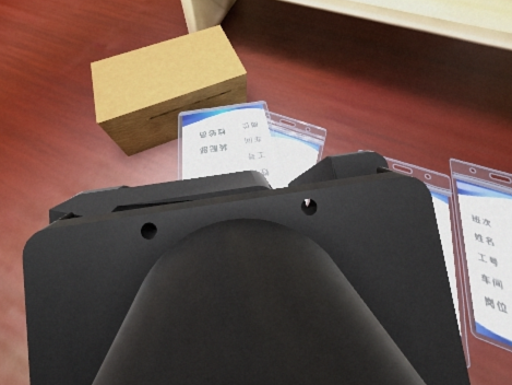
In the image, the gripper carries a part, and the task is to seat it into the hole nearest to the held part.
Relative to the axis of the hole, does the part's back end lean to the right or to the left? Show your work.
Leading end at (222, 106)
50 mm back along its center line: (229, 164)
If it were straight, that would be at (247, 162)
The difference has a component of 17.0 px to the left
At about 1.45 px/mm, that's 17.0 / 1.45 = 11.7 mm
Its back end leans asin(11.7 / 50) = 14° that way, so its leading end points to the right
Answer: left
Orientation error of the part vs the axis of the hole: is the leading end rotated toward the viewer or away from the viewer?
away
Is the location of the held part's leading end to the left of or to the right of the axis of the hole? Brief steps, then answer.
Leading end at (222, 106), hole at (189, 104)
Gap along the axis ≈ 10.4 mm
Pushed straight in, it lands at (217, 96)
Its miss has a component of 29.0 px to the right
Scale that way ≈ 1.23 px/mm
Offset = 29.0 / 1.23 = 23.6 mm
Answer: right
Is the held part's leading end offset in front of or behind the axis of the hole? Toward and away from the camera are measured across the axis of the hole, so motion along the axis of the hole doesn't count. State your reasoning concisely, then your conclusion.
Leading end at (222, 106), hole at (189, 104)
Gap along the axis ≈ 10.4 mm
Pushed straight in, it lands at (217, 96)
Its miss has a component of 2.8 px away from the viewer
Scale that way ≈ 0.69 px/mm
Offset = 2.8 / 0.69 = 4.1 mm
Answer: behind
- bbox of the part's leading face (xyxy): [180, 100, 264, 112]
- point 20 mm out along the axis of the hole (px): (197, 125)
